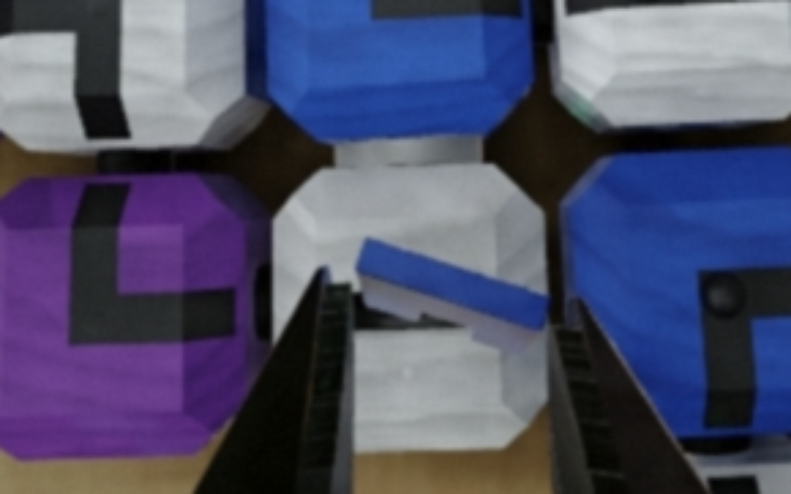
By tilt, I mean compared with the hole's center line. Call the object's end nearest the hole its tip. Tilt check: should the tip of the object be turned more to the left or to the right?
right
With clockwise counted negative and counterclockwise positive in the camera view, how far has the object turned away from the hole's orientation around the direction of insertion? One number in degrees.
-19°
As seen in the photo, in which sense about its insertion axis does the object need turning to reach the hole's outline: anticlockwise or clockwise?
anticlockwise
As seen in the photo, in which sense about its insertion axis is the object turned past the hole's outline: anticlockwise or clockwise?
clockwise
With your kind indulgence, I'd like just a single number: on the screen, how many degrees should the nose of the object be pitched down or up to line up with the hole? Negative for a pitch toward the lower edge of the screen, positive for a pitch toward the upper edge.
+13°
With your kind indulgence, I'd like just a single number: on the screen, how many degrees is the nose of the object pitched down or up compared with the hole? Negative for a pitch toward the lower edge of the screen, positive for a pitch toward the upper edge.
-13°
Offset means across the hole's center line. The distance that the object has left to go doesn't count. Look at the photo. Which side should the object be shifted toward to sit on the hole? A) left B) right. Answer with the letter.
A
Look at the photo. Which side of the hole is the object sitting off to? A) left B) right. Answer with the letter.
B
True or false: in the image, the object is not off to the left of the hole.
True
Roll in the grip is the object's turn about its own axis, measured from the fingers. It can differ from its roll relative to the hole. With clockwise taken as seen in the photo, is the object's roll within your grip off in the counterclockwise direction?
No
